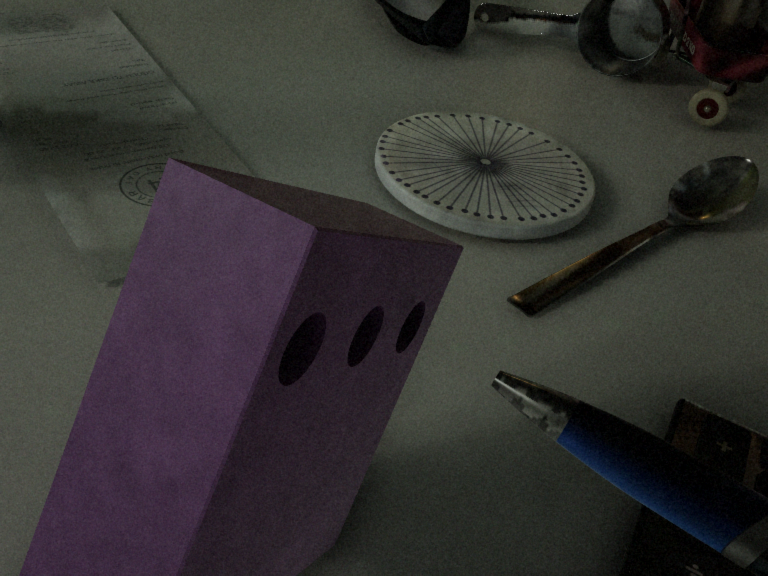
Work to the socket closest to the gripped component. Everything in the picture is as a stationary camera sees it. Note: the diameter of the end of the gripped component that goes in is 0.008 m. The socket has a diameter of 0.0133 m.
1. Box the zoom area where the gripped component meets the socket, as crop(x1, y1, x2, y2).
crop(250, 136, 690, 576)
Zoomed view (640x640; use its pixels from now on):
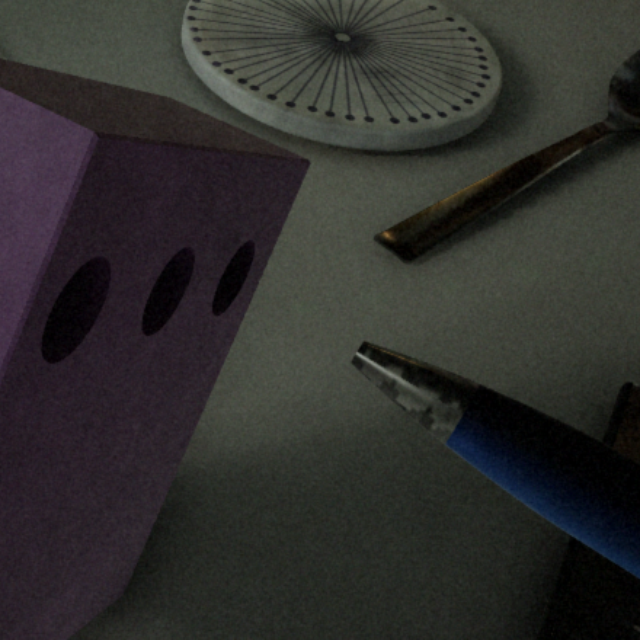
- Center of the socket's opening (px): (168, 291)
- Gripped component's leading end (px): (357, 352)
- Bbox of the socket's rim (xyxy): [141, 247, 194, 335]
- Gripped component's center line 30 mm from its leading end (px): (582, 485)
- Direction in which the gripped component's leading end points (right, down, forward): [-0.83, -0.49, 0.26]
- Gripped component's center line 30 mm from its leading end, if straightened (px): (592, 470)
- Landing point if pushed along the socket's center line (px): (173, 259)
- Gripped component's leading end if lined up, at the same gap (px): (347, 383)

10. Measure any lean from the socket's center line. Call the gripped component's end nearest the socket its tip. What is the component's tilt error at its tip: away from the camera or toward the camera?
The tip is off by 4° toward the camera.

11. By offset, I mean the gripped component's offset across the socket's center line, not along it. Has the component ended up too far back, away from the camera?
No

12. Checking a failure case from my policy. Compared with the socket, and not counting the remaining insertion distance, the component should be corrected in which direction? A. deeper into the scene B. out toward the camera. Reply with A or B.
A

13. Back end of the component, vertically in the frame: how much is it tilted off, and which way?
4°, down

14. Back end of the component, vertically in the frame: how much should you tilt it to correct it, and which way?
4°, up
